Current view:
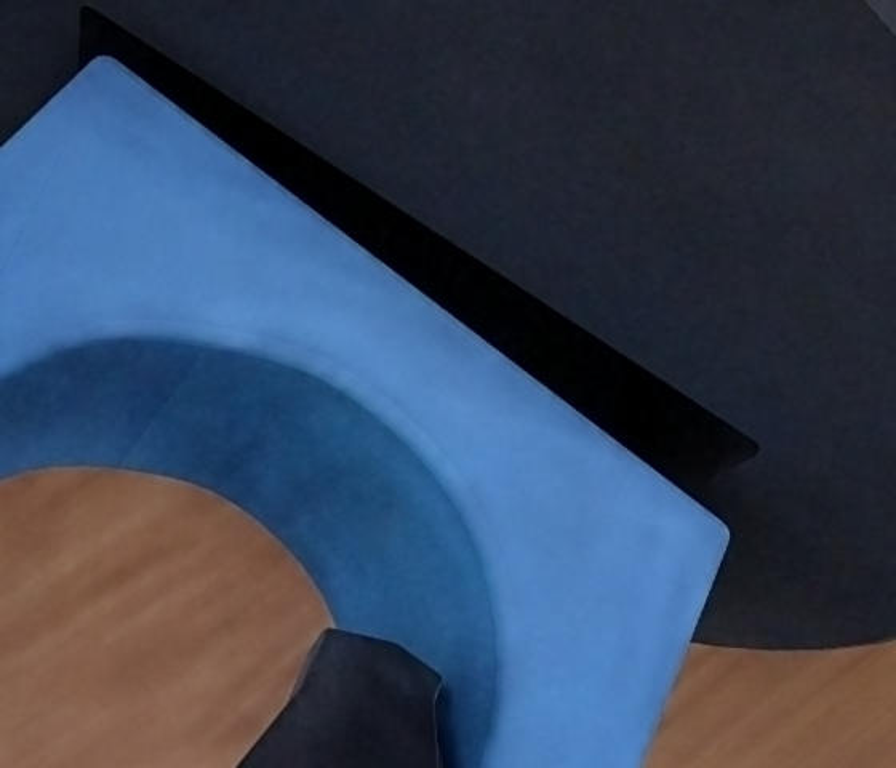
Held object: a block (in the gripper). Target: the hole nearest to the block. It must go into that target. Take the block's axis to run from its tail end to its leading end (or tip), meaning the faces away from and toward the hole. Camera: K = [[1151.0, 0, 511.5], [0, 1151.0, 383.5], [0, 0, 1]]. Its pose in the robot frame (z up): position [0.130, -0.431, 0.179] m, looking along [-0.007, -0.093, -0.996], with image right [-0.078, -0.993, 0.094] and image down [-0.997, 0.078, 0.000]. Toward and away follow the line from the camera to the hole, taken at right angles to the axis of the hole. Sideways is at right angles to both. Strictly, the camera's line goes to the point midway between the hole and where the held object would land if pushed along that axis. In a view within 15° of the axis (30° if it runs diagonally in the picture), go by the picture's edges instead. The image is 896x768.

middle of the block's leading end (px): (365, 370)
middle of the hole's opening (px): (383, 309)
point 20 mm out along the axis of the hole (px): (262, 487)
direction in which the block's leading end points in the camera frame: [0.41, -0.70, 0.59]
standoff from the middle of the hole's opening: 6.1 mm
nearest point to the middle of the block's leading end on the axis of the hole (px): (348, 360)
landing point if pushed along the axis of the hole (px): (399, 319)
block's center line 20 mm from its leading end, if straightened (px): (238, 560)

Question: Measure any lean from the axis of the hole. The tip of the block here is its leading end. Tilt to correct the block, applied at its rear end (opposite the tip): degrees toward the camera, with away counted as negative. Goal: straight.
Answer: -8°

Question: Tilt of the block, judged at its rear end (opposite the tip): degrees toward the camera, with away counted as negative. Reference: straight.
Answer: 8°

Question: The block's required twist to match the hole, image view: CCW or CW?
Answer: CCW

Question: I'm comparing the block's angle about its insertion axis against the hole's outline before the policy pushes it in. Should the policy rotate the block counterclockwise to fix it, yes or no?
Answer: Yes.

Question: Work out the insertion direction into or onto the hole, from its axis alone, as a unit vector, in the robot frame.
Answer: [0.72, -0.55, -0.42]

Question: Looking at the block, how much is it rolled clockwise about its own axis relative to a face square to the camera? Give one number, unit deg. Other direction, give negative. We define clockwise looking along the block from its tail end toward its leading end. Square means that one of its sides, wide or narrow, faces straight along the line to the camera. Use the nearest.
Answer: 4

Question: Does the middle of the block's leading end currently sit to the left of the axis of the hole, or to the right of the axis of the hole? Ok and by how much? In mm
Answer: right, 1.7 mm
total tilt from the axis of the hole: 8°
